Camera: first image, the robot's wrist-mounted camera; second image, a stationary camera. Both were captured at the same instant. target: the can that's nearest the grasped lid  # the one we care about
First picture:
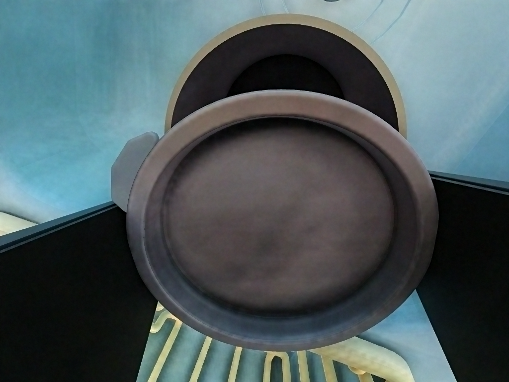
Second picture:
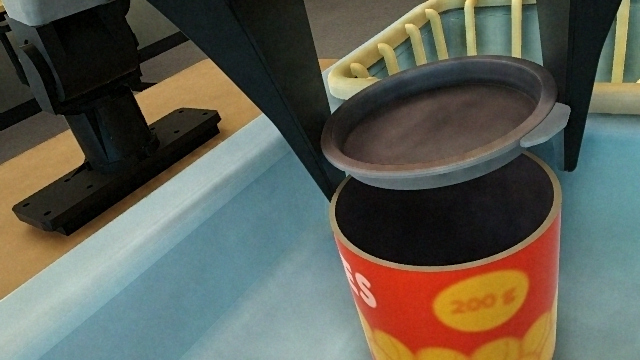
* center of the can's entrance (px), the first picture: (276, 157)
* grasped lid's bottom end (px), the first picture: (274, 233)
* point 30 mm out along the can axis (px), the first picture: (266, 217)
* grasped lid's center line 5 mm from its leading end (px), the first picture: (275, 245)
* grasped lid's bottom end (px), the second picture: (435, 130)
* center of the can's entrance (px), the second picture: (437, 193)
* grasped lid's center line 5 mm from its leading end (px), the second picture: (432, 116)
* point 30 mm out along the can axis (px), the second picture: (424, 94)
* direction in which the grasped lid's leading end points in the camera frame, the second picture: [0.32, 0.80, 0.50]
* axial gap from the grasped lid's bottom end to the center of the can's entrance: 1.13 cm
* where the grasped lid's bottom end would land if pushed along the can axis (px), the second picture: (439, 163)
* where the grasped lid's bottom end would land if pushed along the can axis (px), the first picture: (277, 210)

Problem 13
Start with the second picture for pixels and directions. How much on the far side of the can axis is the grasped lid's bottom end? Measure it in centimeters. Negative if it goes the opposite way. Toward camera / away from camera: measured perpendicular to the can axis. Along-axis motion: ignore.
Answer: +1.60

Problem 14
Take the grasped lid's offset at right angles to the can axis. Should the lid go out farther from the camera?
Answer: No

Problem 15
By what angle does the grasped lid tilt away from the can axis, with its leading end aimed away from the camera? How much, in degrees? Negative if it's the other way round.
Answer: +2

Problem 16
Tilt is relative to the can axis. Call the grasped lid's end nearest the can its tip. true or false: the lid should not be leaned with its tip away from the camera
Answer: true

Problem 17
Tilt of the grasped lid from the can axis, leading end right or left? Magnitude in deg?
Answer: right, 5 degrees

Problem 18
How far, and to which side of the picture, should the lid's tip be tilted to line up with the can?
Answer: 5° to the left
